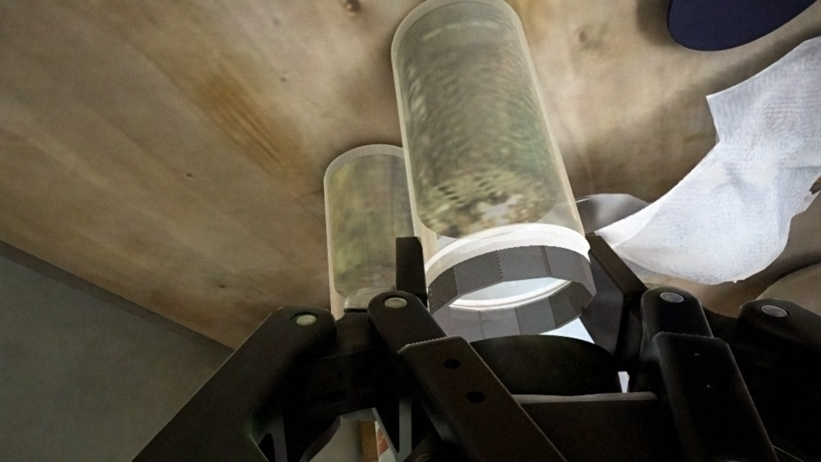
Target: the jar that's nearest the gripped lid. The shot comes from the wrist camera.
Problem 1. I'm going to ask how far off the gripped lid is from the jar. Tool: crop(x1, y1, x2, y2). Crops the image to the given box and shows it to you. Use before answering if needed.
crop(330, 112, 680, 462)
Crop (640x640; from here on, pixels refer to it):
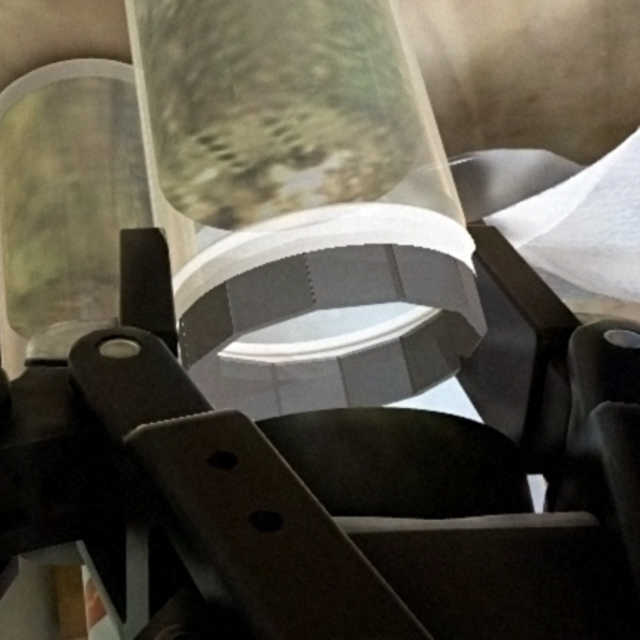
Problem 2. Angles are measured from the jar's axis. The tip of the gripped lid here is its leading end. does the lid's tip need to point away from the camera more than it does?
no
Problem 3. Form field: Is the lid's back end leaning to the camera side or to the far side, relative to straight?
The back end leans 5° to the camera side.
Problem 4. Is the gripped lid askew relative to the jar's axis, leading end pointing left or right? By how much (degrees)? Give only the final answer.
right, 5°
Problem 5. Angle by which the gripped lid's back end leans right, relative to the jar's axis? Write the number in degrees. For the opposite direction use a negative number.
-5
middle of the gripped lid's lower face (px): (333, 484)
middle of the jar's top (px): (335, 368)
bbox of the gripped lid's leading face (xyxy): [150, 405, 522, 544]
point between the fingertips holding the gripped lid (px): (300, 278)
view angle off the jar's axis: 69°
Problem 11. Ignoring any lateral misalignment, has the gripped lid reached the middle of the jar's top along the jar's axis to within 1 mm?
no
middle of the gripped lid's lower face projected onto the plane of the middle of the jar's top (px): (309, 373)
